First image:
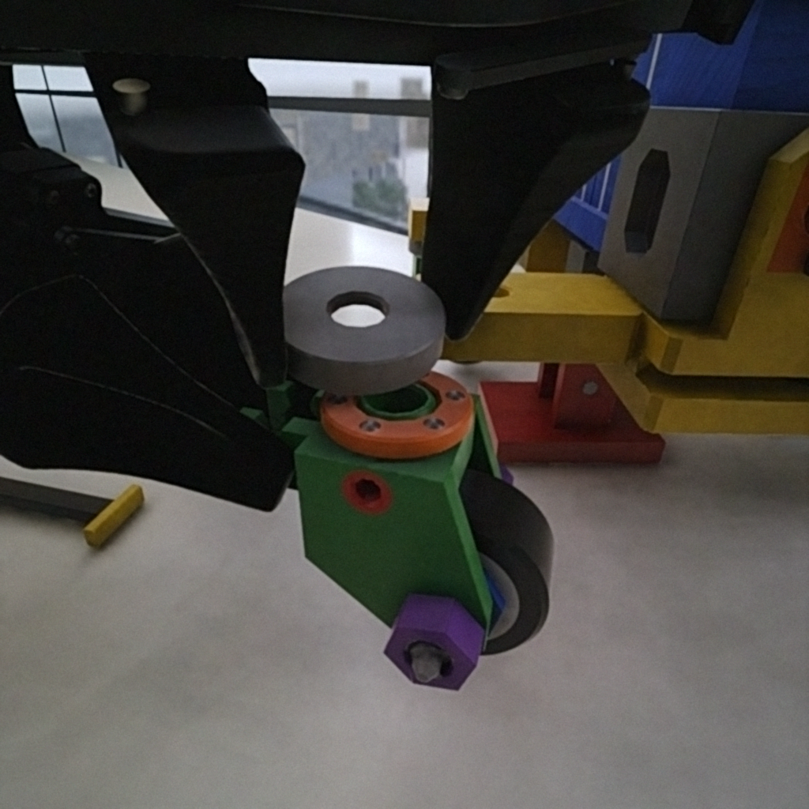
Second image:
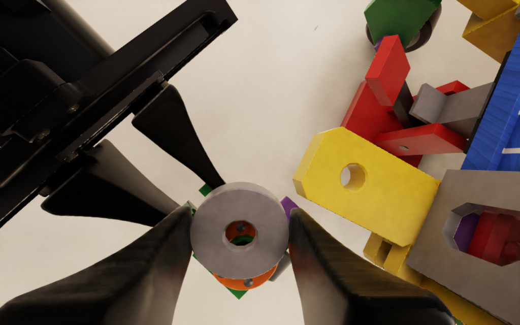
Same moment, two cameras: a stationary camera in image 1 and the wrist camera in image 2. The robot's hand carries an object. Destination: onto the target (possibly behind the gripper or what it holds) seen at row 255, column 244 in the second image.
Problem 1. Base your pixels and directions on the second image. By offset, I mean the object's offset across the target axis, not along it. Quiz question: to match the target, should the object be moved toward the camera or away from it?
Away from it

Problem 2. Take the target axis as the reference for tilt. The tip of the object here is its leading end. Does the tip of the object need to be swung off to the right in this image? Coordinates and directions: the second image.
No.

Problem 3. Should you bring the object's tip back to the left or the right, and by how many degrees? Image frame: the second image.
The left, 7°

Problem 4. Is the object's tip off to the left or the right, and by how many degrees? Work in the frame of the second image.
The right, 7°

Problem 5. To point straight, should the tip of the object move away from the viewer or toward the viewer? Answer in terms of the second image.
away

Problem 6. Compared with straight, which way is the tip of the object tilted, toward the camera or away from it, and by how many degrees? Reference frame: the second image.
Toward the camera, 12°
